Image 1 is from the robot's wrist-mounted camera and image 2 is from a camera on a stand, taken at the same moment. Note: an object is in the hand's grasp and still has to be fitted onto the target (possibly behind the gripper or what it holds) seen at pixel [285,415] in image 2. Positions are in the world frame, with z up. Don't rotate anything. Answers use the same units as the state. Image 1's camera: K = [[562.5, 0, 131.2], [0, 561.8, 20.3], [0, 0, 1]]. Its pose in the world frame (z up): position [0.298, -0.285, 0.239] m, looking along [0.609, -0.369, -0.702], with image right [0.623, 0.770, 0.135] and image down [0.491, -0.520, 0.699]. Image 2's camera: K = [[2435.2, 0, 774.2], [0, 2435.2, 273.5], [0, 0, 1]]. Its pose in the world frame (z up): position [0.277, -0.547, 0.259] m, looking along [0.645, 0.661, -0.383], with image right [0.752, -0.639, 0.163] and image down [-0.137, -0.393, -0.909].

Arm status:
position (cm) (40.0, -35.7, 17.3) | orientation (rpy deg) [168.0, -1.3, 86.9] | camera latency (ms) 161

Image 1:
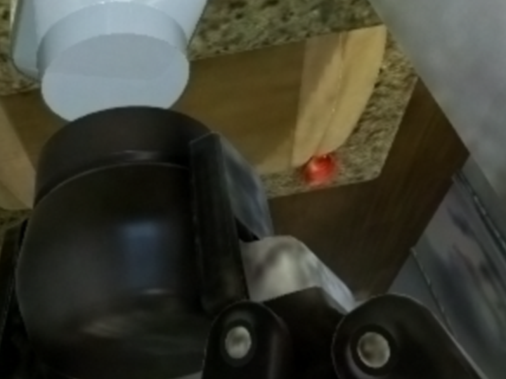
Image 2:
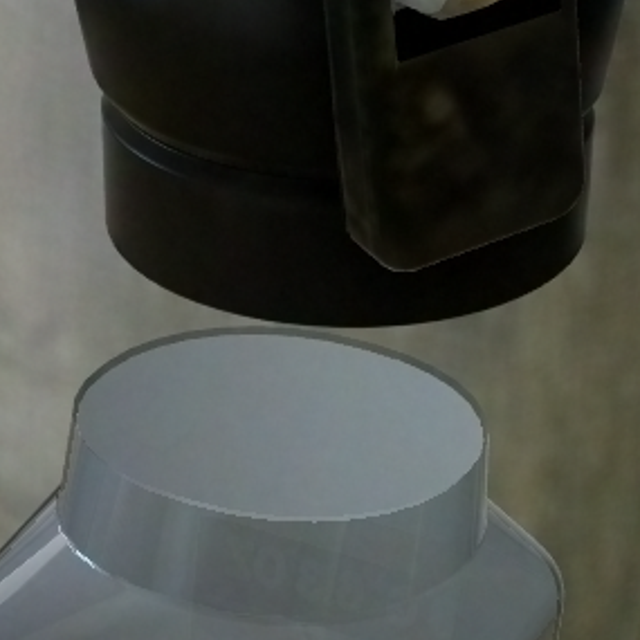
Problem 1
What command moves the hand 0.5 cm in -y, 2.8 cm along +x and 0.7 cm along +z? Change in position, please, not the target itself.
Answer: (2.8, -0.5, 0.7)
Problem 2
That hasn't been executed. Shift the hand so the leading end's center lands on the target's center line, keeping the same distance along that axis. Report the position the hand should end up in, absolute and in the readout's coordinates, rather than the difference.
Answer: (39.6, -35.5, 17.3)
